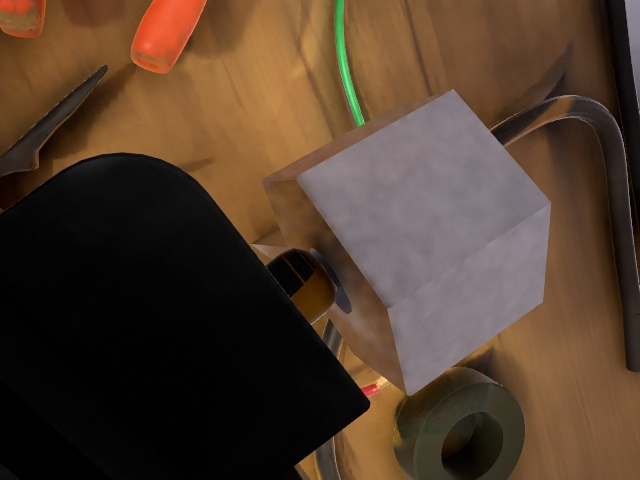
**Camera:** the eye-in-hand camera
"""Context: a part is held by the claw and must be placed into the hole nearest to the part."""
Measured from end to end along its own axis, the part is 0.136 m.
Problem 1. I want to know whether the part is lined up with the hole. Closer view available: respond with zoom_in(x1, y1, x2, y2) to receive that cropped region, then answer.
zoom_in(210, 170, 410, 370)
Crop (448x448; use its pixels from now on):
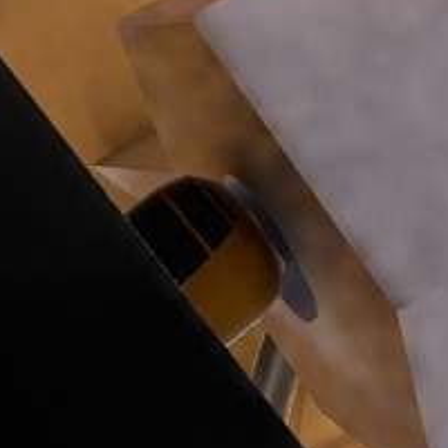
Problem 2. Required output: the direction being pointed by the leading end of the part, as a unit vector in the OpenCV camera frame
[0.78, -0.61, 0.11]
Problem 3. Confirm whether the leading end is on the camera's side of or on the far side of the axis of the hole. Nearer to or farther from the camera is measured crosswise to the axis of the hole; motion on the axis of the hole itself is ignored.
camera's side
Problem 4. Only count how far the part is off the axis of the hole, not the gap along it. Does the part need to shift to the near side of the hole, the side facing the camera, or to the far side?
far
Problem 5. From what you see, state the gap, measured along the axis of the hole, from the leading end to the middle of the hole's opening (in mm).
1
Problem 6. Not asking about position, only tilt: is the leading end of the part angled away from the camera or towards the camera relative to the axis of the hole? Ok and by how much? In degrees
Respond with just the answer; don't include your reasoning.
8 degrees towards
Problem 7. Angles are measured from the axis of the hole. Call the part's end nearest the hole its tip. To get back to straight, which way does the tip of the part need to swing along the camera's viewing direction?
Away from the camera
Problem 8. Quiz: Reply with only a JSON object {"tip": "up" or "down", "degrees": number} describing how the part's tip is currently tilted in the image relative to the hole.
{"tip": "up", "degrees": 7}
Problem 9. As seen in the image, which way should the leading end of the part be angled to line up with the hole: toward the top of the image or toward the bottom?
bottom
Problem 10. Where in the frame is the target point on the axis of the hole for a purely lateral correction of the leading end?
(263, 252)
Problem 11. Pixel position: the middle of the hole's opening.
(268, 249)
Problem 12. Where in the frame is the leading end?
(255, 218)
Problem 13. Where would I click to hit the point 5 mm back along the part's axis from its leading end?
(213, 251)
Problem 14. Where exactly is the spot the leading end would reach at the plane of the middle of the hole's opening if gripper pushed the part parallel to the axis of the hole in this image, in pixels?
(260, 215)
